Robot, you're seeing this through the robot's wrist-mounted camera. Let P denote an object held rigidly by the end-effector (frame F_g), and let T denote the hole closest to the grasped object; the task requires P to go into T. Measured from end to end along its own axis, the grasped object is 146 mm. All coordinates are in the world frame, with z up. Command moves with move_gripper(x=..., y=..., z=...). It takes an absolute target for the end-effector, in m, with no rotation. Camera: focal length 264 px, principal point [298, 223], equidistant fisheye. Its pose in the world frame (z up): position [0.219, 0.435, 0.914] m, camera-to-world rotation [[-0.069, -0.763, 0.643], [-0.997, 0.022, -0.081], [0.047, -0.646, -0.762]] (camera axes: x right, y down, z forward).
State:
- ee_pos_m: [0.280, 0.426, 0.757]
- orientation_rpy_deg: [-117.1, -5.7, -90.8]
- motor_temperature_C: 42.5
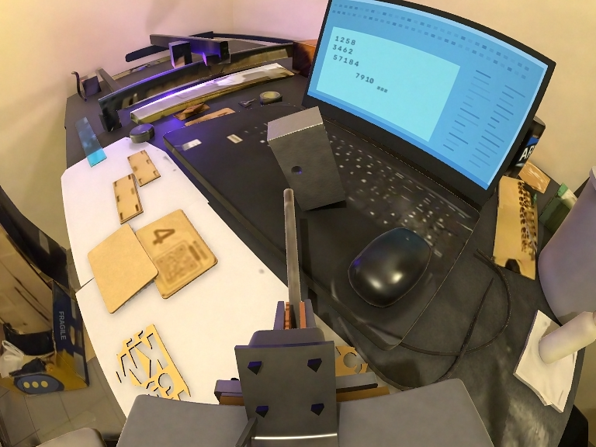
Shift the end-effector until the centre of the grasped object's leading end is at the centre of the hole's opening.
move_gripper(x=0.311, y=0.417, z=0.755)

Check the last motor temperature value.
42.5 C
